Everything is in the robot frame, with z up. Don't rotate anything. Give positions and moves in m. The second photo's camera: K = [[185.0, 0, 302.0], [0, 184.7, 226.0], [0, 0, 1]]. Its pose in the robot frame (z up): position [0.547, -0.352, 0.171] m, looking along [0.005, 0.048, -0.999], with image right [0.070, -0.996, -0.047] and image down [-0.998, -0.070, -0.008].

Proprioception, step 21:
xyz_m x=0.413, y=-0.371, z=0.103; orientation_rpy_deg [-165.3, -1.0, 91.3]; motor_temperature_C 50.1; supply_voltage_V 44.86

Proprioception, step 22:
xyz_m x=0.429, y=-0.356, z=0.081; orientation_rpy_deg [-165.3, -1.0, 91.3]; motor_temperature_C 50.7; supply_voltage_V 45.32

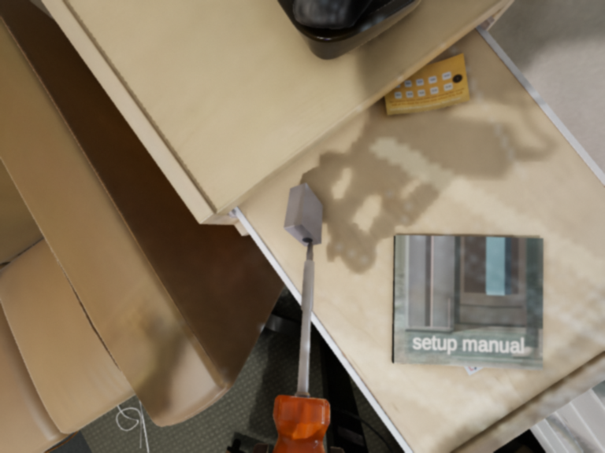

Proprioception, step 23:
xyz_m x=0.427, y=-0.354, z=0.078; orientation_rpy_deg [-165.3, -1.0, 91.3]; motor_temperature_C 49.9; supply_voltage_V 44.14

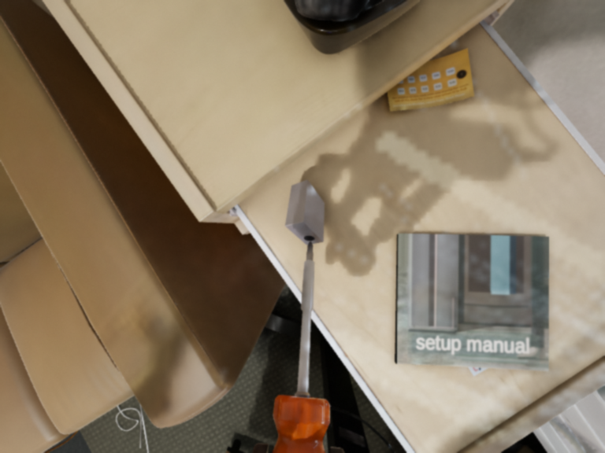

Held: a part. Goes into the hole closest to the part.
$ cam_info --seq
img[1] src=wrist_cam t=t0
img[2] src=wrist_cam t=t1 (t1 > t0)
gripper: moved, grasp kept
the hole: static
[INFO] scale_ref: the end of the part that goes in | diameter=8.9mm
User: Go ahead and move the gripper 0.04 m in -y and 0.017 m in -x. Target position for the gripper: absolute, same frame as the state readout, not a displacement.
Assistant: x=0.410, y=-0.394, z=0.078
